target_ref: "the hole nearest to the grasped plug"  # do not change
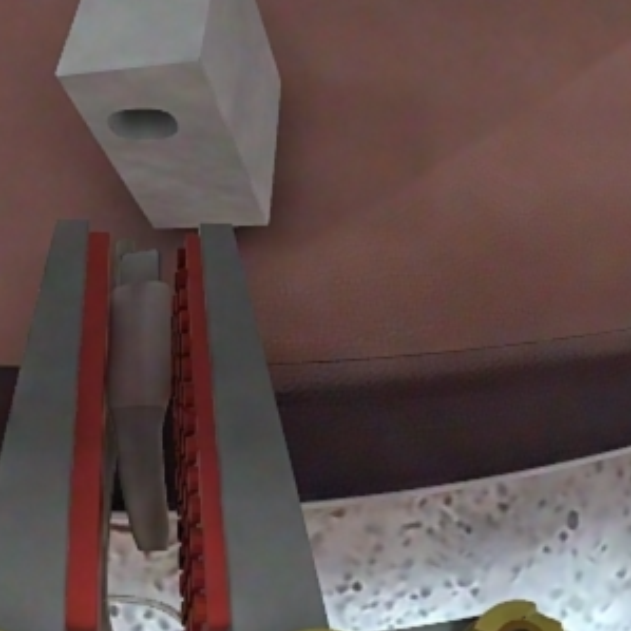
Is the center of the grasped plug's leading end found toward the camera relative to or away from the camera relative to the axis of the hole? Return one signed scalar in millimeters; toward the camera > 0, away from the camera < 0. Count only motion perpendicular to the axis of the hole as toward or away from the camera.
-3
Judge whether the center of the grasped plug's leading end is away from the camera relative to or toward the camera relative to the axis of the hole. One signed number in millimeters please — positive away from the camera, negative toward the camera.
3
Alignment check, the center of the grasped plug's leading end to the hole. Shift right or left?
Left
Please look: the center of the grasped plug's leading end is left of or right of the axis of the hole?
Right
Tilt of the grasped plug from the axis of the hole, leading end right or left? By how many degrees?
10° left
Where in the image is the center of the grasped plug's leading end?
(140, 252)
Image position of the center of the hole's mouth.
(142, 124)
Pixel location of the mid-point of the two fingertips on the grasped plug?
(141, 292)
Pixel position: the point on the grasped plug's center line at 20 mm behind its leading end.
(141, 368)
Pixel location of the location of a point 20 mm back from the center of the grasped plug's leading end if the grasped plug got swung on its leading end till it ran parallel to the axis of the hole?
(118, 366)
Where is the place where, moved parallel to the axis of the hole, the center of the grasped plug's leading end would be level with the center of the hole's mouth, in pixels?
(163, 139)
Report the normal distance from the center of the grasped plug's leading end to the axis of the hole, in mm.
5
